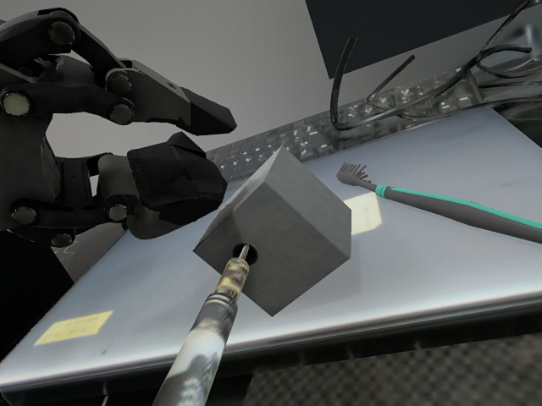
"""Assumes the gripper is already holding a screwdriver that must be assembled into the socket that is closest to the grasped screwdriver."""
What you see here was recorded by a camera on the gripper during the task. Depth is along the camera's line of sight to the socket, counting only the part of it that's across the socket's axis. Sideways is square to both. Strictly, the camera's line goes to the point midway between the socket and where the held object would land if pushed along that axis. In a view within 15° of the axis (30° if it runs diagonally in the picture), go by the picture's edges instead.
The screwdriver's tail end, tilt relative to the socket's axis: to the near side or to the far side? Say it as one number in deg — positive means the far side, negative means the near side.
1
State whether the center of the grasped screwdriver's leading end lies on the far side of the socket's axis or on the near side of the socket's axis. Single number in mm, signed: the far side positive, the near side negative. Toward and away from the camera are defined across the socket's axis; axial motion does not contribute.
-9.3
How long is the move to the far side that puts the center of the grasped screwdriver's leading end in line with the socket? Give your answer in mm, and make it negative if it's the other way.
9.3
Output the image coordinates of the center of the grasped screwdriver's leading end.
[248, 243]
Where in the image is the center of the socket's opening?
[245, 254]
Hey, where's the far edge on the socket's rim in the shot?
[241, 262]
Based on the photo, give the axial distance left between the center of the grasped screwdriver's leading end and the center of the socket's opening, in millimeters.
3.9
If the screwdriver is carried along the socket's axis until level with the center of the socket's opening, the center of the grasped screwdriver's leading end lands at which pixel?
[250, 239]
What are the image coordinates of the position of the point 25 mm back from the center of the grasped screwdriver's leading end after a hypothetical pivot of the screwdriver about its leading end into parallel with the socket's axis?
[234, 274]
